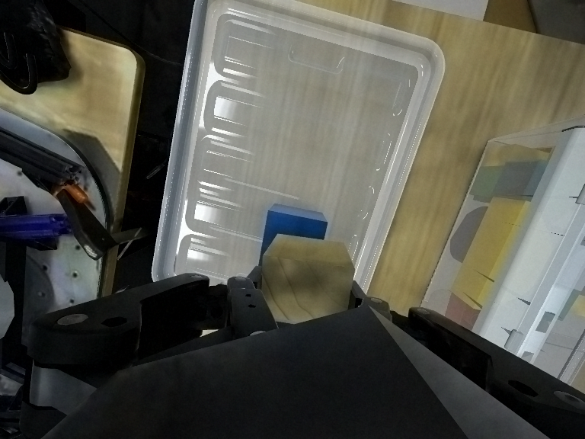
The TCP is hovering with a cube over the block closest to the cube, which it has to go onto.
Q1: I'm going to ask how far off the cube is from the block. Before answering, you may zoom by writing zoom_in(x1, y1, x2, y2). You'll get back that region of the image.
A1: zoom_in(210, 190, 360, 340)
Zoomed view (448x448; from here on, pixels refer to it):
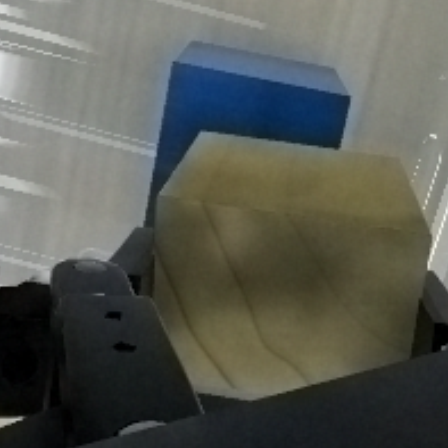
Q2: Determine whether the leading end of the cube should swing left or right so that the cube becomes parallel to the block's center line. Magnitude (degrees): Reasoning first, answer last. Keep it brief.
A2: Leading end at [286, 240]
50 mm back along its center line: [275, 343]
If it were straight, that would be at [294, 346]
The difference has a component of 18.4 px left
At about 5.31 px/mm, that's 18.4 / 5.31 = 3.5 mm
Its rear end leans asin(3.5 / 50) = 4° that way, so its leading end points right
Answer: left, 4°
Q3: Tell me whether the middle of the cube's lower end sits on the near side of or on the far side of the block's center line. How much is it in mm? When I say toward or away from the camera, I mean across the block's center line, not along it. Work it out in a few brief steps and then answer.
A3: Leading end at [286, 240], block at [244, 165]
Gap along the axis ≈ 26.3 mm
Pushed straight on, it lands at [284, 205]
Its miss has a component of 39.3 px to the far side
Scale that way ≈ 3.28 px/mm
Offset = 39.3 / 3.28 = 12.0 mm
Answer: far side, 12.0 mm
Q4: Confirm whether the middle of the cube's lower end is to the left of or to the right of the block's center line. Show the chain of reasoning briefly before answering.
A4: Leading end at [286, 240], block at [244, 165]
Gap along the axis ≈ 26.3 mm
Pushed straight on, it lands at [284, 205]
Its miss has a component of 40.0 px right
Scale that way ≈ 3.43 px/mm
Offset = 40.0 / 3.43 = 11.7 mm
Answer: right
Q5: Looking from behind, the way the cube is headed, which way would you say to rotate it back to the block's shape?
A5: Clockwise.
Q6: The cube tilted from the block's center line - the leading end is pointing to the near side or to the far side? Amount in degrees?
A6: 0°
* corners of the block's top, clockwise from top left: [171, 60], [353, 95], [314, 265], [141, 231]
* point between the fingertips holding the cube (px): [277, 290]
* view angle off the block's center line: 17°
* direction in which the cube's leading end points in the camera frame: [0.10, -0.18, 0.98]
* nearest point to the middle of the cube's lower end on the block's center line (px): [241, 195]
